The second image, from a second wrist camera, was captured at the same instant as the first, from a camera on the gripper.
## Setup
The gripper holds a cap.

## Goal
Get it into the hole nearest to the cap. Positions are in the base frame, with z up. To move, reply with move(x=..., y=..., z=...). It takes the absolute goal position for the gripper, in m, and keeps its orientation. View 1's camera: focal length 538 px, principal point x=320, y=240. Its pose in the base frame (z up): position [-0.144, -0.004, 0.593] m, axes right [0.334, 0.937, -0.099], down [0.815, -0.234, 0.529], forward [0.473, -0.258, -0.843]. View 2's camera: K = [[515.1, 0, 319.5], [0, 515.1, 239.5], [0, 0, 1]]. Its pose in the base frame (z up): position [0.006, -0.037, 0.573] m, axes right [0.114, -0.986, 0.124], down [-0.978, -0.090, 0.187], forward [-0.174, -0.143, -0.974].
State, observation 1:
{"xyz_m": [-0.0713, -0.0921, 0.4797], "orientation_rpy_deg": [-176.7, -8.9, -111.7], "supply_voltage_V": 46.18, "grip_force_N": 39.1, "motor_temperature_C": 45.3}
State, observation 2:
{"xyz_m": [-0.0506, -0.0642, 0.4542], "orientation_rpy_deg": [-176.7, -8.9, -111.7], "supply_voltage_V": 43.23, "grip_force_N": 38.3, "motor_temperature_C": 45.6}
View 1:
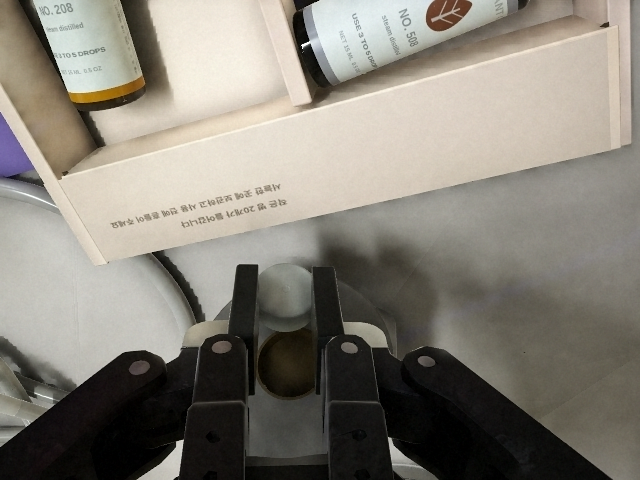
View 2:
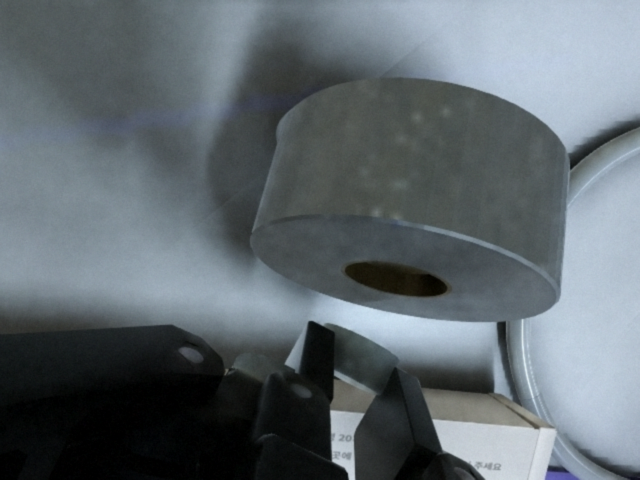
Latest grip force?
38.3 N
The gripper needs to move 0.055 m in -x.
move(x=-0.1056, y=-0.0642, z=0.4542)
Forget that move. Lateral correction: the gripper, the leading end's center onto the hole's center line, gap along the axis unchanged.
move(x=-0.0432, y=-0.0657, z=0.4688)
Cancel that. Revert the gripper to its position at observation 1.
move(x=-0.0713, y=-0.0921, z=0.4797)
